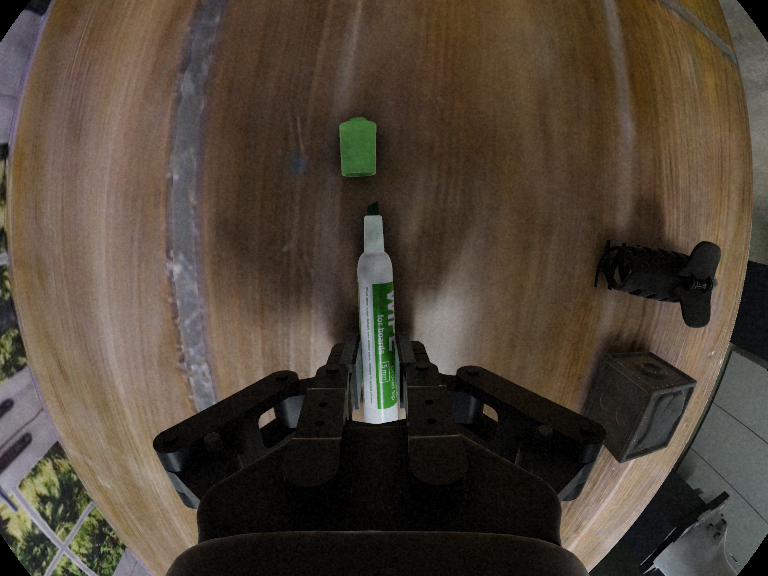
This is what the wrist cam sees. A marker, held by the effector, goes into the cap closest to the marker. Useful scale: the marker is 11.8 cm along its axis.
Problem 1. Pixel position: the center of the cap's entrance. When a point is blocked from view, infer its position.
(358, 174)

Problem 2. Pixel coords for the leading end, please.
(374, 201)

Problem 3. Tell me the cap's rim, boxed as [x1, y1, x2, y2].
[344, 172, 373, 176]

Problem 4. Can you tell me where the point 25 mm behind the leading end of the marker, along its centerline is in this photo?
(376, 256)

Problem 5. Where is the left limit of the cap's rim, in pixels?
(344, 175)

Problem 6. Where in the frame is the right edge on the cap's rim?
(373, 173)

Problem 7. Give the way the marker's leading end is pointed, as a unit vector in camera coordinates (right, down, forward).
[-0.03, -0.98, -0.20]

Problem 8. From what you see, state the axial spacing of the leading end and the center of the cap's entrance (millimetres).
12.9

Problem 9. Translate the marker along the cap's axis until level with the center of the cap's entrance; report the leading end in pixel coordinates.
(373, 173)

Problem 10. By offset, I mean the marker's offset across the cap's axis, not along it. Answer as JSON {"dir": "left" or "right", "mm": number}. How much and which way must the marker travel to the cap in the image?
{"dir": "left", "mm": 6.7}

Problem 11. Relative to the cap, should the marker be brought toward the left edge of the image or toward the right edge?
It should be brought toward the left edge.

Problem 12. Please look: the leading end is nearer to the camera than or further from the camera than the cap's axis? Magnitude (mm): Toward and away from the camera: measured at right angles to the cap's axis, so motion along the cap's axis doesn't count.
Unclear from this view: probably between 6.0 mm nearer and 9.0 mm further. I'd look again from closer, or from another side.

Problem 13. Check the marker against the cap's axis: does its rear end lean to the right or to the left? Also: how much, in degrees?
0 deg

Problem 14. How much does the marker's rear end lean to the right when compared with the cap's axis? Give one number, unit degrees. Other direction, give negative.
0
